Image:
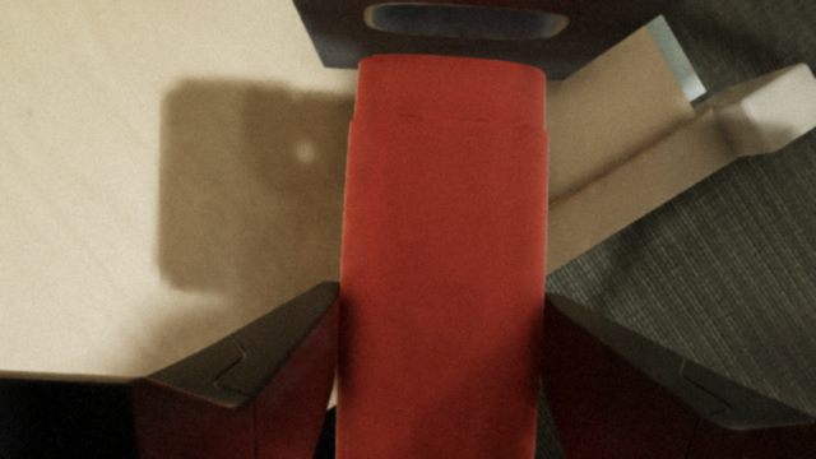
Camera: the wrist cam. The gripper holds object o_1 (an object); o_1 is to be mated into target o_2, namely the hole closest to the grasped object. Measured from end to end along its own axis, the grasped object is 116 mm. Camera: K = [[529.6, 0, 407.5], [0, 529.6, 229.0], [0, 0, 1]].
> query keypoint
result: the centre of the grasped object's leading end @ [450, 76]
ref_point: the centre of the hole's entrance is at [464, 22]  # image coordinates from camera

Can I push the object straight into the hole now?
No. Tilt the object's tail end 13° farther from the camera, pivoting on its leading end. Move the object 3 mm right and 6 mm farther from the camera. Then slide it straight in.
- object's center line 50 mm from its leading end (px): [439, 303]
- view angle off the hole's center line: 72°
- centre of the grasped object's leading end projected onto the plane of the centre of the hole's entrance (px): [453, 13]
